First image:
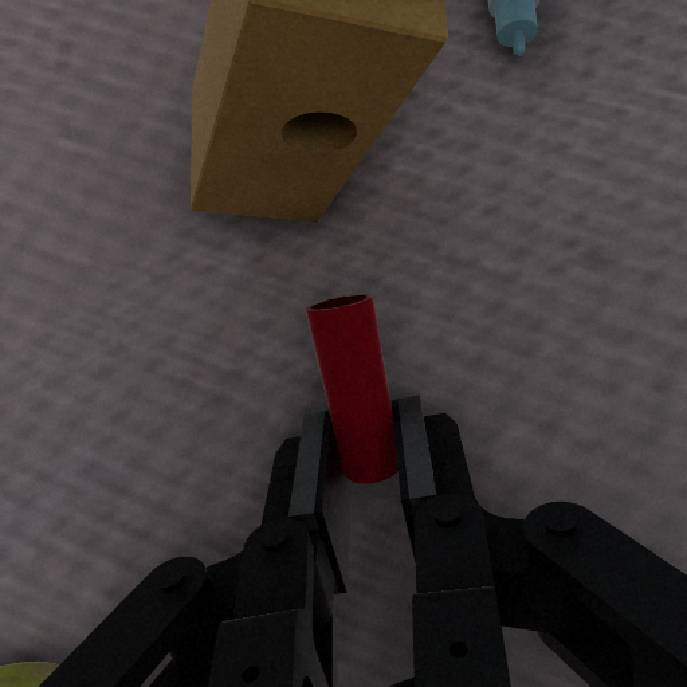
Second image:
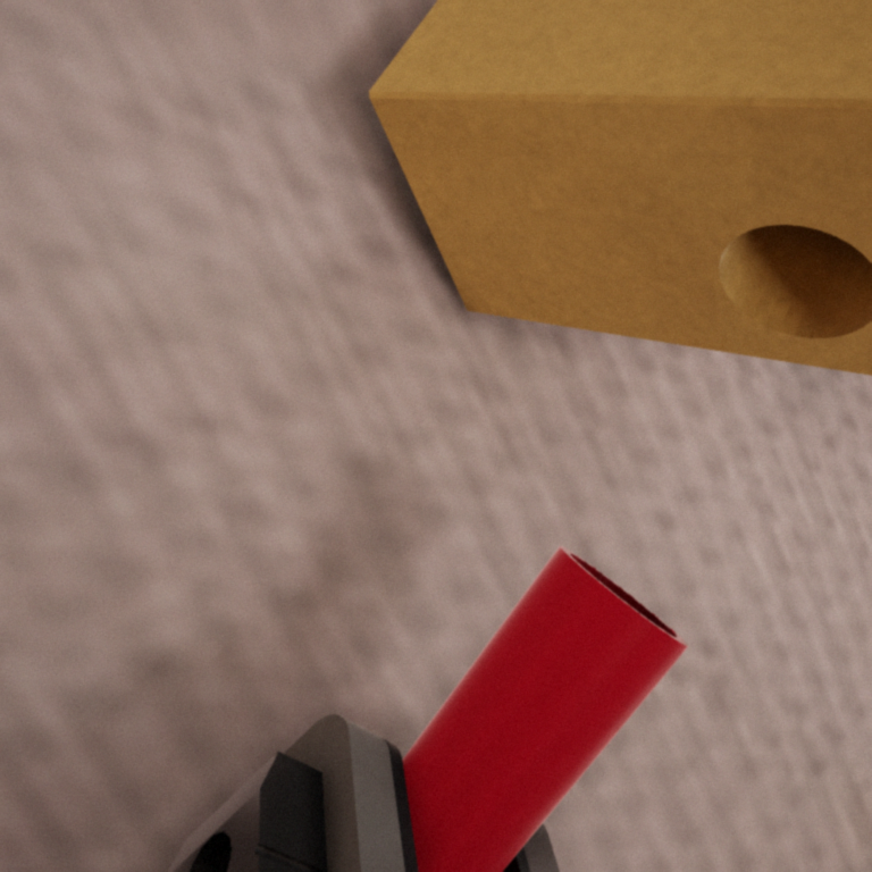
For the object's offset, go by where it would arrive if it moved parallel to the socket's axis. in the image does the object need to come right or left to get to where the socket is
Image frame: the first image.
left
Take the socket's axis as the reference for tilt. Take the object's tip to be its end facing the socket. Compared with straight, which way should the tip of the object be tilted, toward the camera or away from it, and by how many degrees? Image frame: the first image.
Away from the camera, 26°
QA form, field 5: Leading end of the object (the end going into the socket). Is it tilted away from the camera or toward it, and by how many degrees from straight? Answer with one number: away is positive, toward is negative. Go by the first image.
-26°
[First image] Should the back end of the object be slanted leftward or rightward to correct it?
It should be slanted leftward.
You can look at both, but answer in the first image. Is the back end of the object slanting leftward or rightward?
It slants rightward.
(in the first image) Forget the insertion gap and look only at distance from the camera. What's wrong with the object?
Too far from the camera.
